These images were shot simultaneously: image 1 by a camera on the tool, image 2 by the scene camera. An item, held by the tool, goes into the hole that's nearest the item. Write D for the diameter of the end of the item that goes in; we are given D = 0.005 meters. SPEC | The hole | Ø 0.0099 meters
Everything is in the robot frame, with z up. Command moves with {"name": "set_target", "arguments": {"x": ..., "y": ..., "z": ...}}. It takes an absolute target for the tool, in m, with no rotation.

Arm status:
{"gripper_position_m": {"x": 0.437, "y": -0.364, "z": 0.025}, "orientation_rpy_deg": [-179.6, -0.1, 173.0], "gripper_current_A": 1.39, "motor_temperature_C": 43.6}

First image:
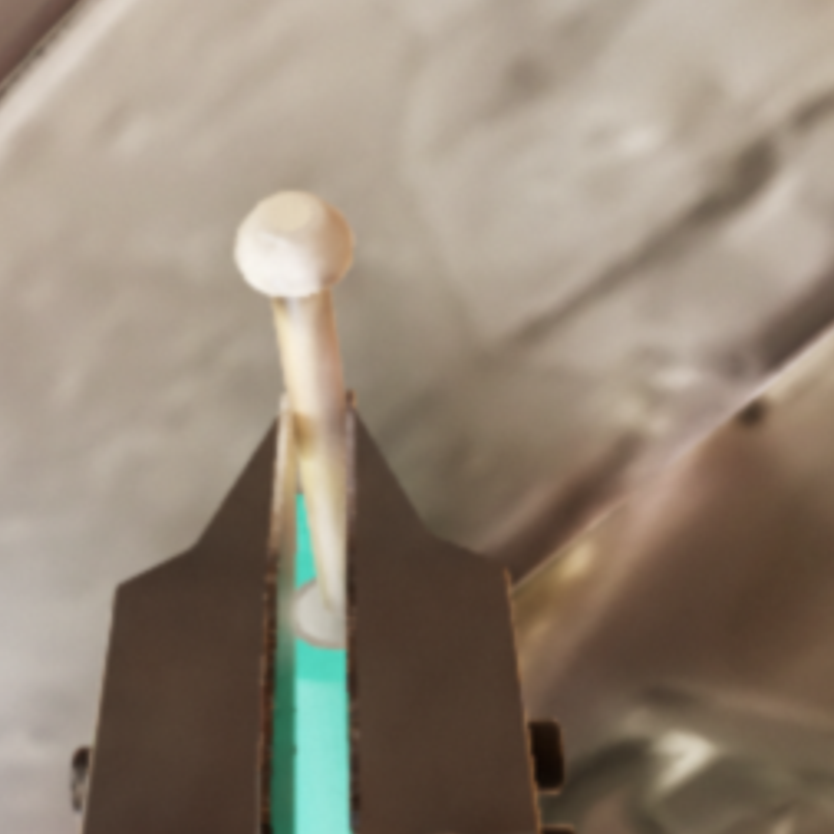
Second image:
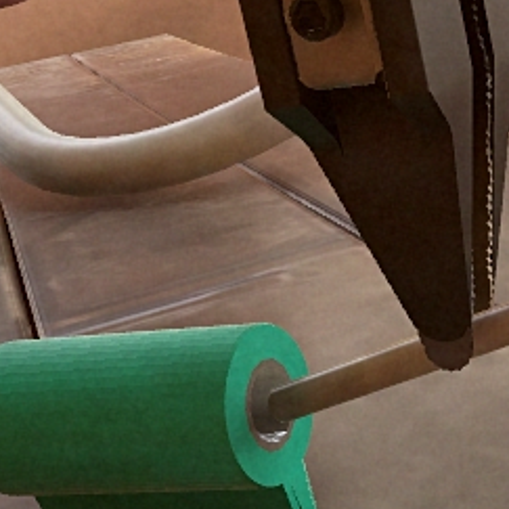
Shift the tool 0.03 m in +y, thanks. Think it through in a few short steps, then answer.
Now at {"x": 0.437, "y": -0.364, "z": 0.025}
Move by {"x": 0.000, "y": 0.030, "z": 0.000}
x: 0.437 + 0.000 = 0.437
y: -0.364 + 0.030 = -0.334
z: 0.025 + 0.000 = 0.025
Answer: {"name": "set_target", "arguments": {"x": 0.437, "y": -0.334, "z": 0.025}}
